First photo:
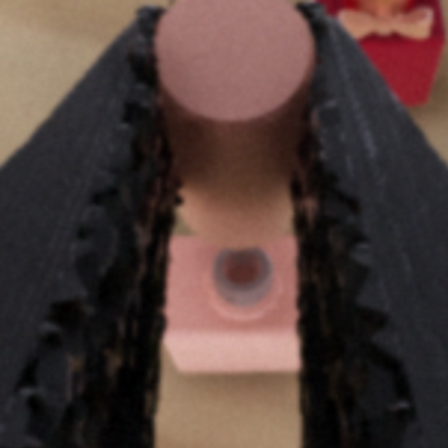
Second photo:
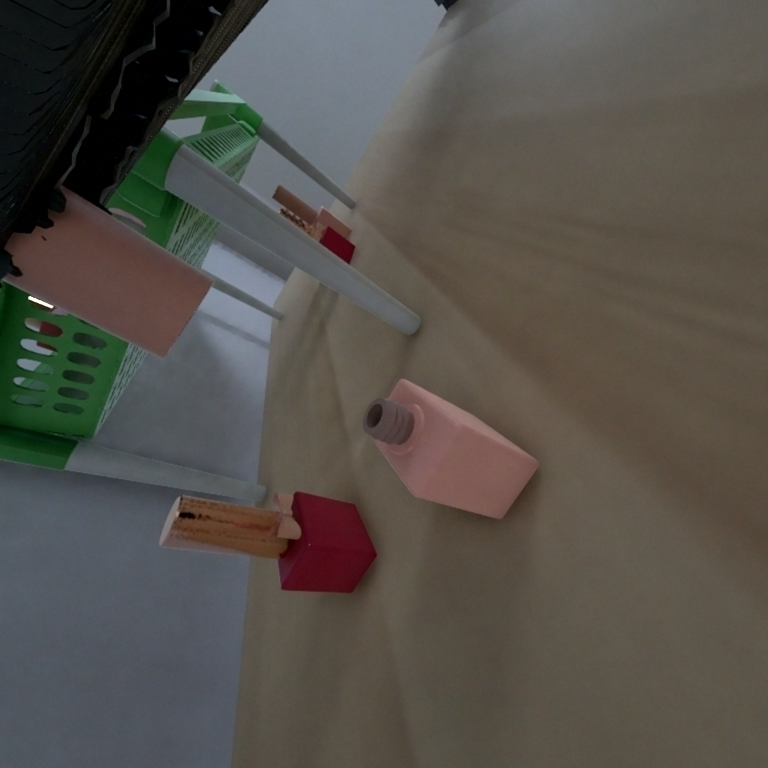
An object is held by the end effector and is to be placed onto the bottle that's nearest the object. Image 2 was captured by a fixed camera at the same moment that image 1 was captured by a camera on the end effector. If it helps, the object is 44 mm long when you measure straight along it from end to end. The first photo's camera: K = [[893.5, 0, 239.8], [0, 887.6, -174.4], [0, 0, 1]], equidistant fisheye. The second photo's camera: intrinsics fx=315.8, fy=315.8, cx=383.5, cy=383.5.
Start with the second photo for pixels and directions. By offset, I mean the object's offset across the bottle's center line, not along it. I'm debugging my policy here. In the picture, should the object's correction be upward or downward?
Downward
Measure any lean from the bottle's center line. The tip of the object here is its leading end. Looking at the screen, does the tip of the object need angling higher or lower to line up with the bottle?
Higher
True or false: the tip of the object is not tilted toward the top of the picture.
True
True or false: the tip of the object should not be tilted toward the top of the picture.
False
